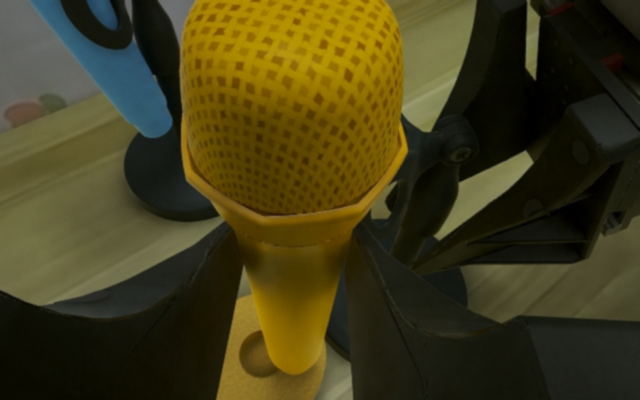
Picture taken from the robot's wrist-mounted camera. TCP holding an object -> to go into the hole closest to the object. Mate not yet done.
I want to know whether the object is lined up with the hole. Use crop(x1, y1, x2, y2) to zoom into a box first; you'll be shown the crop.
crop(150, 190, 360, 400)
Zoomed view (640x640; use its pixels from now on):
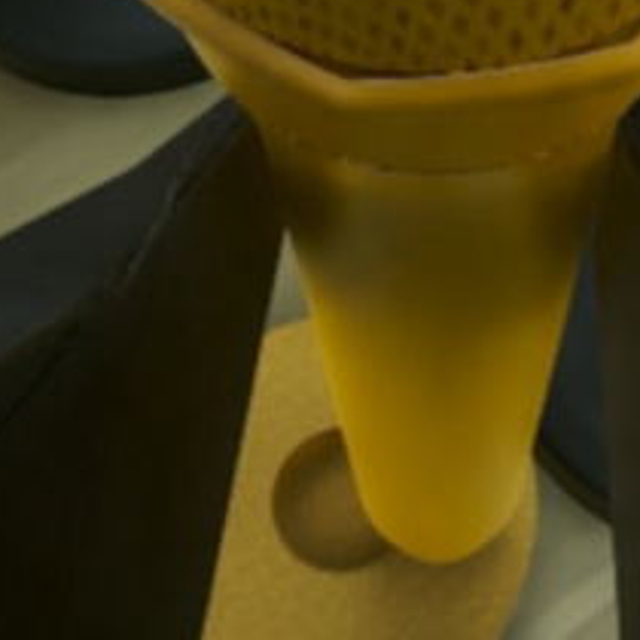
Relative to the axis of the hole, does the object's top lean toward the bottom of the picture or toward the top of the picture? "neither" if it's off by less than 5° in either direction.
neither
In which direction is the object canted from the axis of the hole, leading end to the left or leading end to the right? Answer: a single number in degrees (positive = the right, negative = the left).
0
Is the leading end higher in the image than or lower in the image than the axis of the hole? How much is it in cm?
Lower, 0.3 cm
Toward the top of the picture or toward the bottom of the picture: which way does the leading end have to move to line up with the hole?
Up
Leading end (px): [440, 498]
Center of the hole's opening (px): [342, 497]
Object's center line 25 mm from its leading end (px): [440, 463]
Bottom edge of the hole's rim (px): [337, 571]
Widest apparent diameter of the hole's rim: 148 px
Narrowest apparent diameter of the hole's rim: 138 px
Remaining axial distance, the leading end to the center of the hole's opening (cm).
Unclear from nearly end-on: probably 0 to 1.6 cm. A side view would settle it.
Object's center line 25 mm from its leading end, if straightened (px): [439, 463]
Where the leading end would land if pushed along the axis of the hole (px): [440, 512]
